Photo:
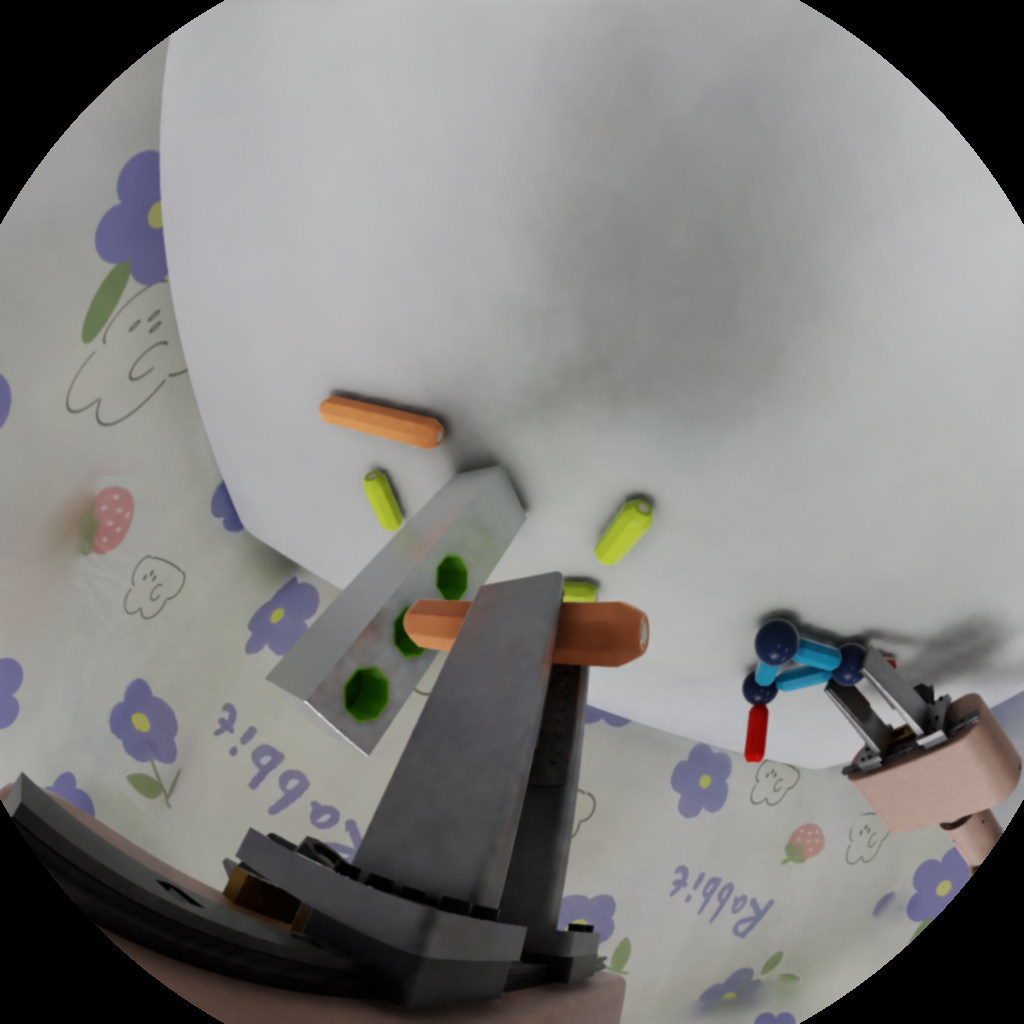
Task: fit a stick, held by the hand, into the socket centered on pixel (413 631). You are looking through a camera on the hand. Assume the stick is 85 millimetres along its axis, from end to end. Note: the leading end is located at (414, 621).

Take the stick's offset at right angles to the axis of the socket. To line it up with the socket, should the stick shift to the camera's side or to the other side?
the other side

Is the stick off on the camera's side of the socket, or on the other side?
the camera's side

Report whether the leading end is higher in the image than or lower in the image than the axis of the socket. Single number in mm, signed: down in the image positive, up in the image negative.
-4

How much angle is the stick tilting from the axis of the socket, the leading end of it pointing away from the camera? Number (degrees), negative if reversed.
0

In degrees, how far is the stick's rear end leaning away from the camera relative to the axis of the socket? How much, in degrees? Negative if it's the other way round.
0

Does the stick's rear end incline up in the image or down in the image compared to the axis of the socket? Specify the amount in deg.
0 degrees

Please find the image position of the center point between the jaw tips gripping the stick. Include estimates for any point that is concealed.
(536, 617)

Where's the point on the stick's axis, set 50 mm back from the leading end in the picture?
(530, 630)

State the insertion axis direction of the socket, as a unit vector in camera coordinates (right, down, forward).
[-0.83, 0.10, 0.54]

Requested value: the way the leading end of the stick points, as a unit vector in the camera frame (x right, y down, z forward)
[-0.83, 0.11, 0.55]

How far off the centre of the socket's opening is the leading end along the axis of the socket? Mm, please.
14 mm

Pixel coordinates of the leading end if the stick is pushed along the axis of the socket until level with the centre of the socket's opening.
(390, 618)

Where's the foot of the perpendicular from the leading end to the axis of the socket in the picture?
(437, 635)

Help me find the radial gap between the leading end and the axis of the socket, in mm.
14 mm
